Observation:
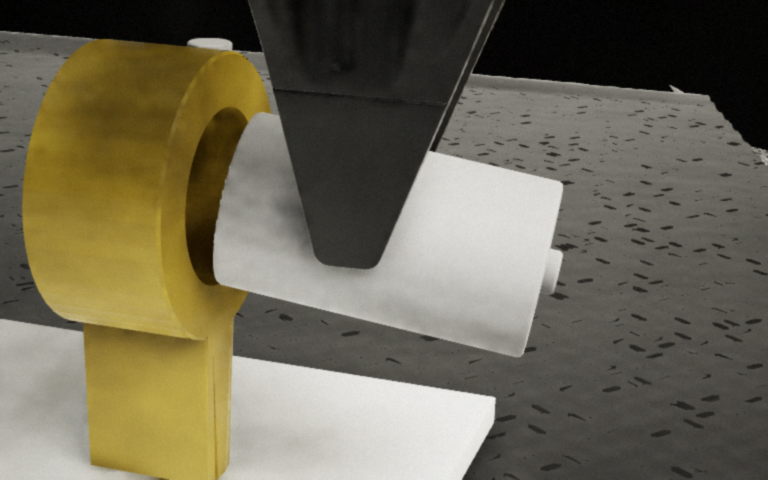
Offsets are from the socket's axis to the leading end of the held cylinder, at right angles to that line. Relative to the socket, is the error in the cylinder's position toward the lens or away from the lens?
Toward the lens

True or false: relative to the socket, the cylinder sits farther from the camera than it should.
False

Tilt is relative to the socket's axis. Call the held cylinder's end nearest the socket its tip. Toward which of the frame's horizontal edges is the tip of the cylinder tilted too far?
Toward the top edge

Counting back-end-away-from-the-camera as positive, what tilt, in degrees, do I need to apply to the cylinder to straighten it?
-10 degrees

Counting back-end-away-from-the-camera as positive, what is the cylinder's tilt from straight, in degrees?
10 degrees

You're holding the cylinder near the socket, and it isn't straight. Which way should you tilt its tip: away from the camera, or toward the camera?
away
